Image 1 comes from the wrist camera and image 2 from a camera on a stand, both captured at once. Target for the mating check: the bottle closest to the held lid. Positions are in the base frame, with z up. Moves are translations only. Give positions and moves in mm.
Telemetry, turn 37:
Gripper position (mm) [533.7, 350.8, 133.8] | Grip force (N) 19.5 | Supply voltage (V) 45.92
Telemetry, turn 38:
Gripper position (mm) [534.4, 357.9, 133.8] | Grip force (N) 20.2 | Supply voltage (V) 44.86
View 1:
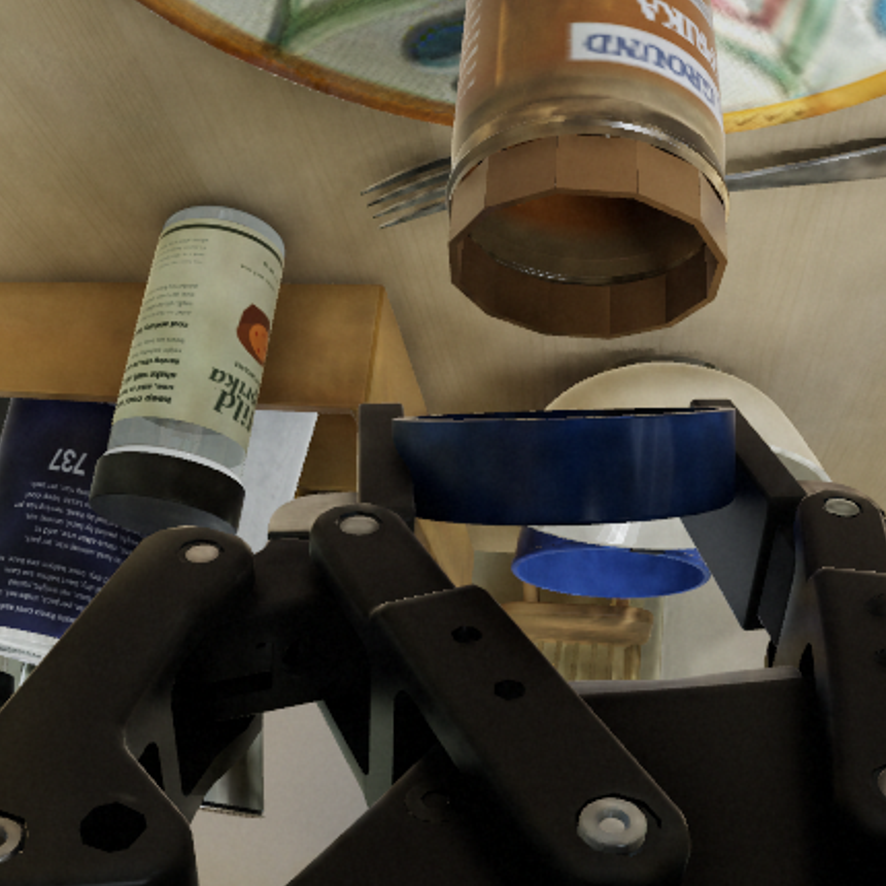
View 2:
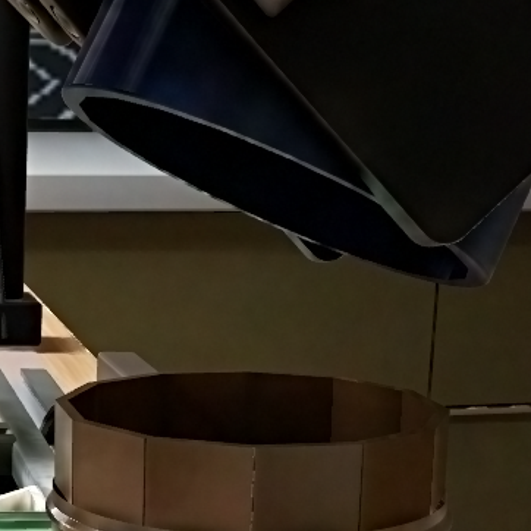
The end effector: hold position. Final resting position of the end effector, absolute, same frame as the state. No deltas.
[534.4, 357.9, 133.8]
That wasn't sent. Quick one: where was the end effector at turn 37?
[533.7, 350.8, 133.8]
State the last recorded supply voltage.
44.86 V
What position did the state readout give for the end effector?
[534.4, 357.9, 133.8]
